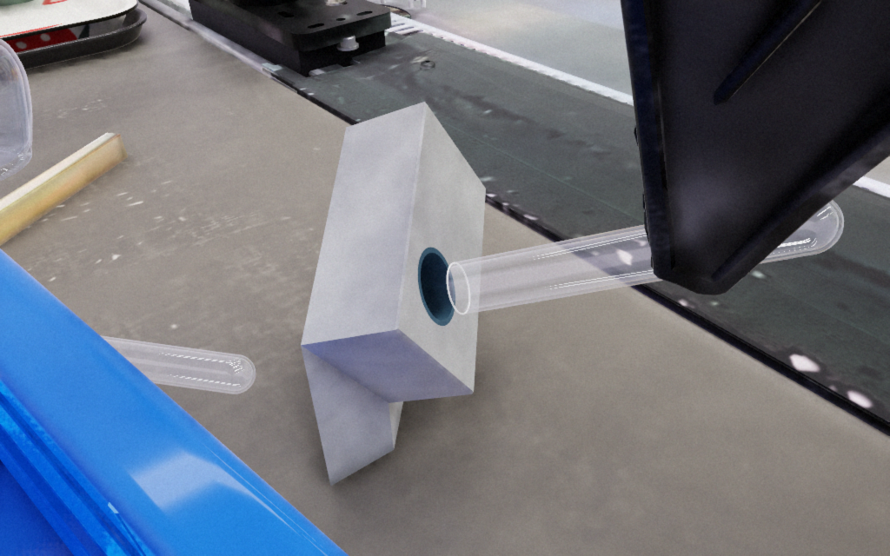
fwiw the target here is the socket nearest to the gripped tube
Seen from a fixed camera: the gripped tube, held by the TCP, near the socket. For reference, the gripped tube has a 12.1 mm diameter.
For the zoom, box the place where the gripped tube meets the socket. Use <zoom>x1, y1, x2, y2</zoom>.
<zoom>410, 140, 720, 450</zoom>
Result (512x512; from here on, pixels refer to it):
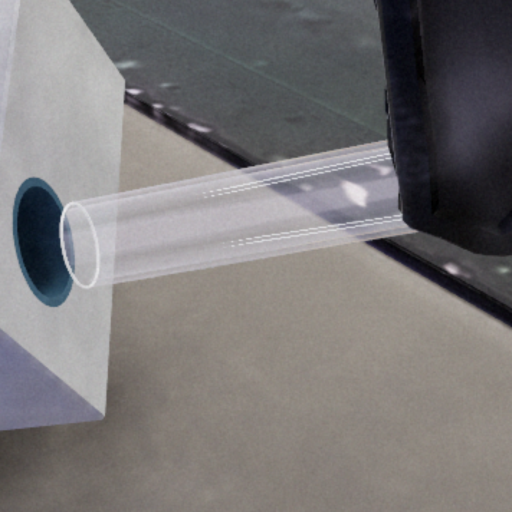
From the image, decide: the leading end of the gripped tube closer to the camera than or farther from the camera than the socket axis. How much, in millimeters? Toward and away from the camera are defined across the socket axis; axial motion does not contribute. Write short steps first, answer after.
Leading end at [79, 245], socket at [45, 241]
Gap along the axis ≈ 2.8 mm
Pushed straight in, it lands at [61, 248]
Its miss has a component of 14.4 px farther from the camera
Scale that way ≈ 3.19 px/mm
Offset = 14.4 / 3.19 = 4.5 mm
=> farther, 4.5 mm
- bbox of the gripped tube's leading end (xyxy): [59, 202, 97, 288]
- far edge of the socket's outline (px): [68, 237]
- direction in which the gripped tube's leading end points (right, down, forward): [-0.89, 0.17, 0.41]
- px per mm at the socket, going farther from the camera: 3.3
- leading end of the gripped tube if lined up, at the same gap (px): [63, 238]
